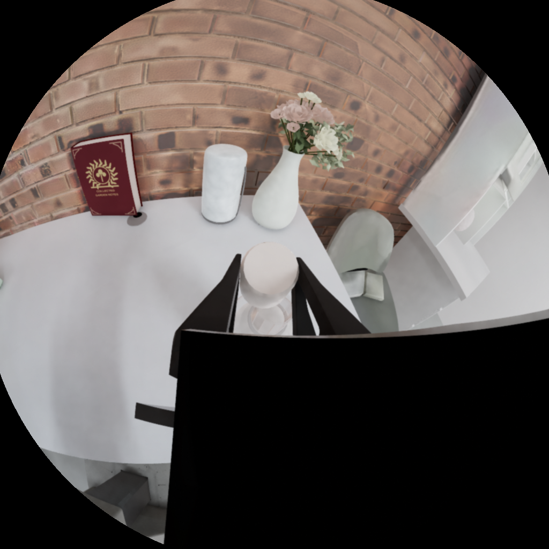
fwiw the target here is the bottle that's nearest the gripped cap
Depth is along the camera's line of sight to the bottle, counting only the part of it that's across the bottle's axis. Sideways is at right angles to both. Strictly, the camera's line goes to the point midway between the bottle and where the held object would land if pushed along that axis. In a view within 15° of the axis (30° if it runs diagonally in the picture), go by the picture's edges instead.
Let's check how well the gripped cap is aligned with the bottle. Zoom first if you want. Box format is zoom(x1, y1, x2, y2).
zoom(210, 230, 330, 350)
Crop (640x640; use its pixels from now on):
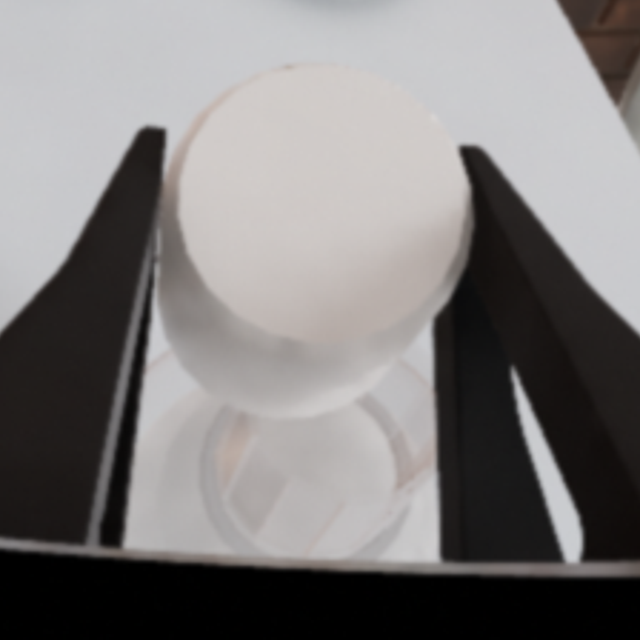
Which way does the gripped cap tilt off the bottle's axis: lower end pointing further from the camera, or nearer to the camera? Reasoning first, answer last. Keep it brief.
If it were straight, the gripped cap would be seen about 34° from end-on
It's seen about 20° from end-on
Its top leans 34 - 20 = 14° nearer to the camera, so its lower end points further from the camera
Answer: Further
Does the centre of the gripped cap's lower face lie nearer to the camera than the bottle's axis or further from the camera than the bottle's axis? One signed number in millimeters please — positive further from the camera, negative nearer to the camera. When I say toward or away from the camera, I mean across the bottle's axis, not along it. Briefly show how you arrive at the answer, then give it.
Lower end at (290, 282), bottle at (351, 403)
Gap along the axis ≈ 16.2 mm
Pushed straight on, it lands at (266, 339)
Its miss has a component of 18.8 px further from the camera
Scale that way ≈ 5.87 px/mm
Offset = 18.8 / 5.87 = 3.2 mm
Answer: 3.2
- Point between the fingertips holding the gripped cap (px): (306, 169)
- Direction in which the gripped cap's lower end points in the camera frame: [-0.17, 0.35, 0.92]
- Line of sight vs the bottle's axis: 30°
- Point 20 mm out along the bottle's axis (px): (391, 338)
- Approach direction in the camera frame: [-0.26, 0.55, 0.79]
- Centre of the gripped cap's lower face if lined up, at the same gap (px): (382, 351)
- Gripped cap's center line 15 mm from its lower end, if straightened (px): (316, 219)
